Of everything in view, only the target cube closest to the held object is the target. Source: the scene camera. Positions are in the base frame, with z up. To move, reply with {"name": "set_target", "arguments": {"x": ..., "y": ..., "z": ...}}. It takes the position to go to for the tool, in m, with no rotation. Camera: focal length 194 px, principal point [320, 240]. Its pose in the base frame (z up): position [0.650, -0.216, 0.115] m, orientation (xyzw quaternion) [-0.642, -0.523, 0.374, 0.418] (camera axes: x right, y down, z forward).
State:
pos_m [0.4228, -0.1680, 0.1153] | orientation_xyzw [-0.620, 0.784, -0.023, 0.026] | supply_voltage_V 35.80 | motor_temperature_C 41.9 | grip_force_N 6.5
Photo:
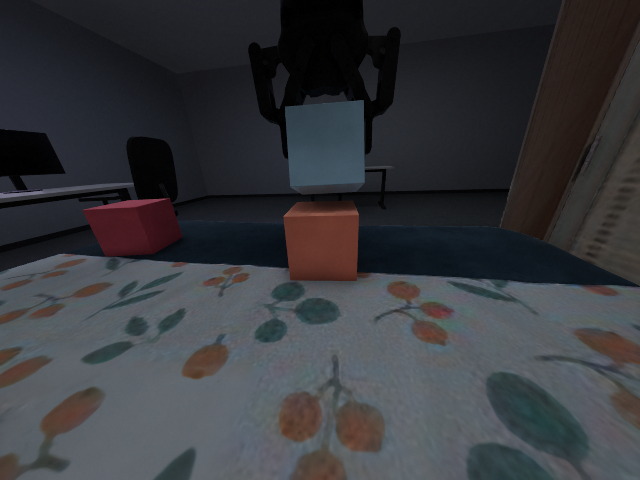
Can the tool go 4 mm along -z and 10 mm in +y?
{"name": "set_target", "arguments": {"x": 0.4228, "y": -0.1580, "z": 0.1113}}
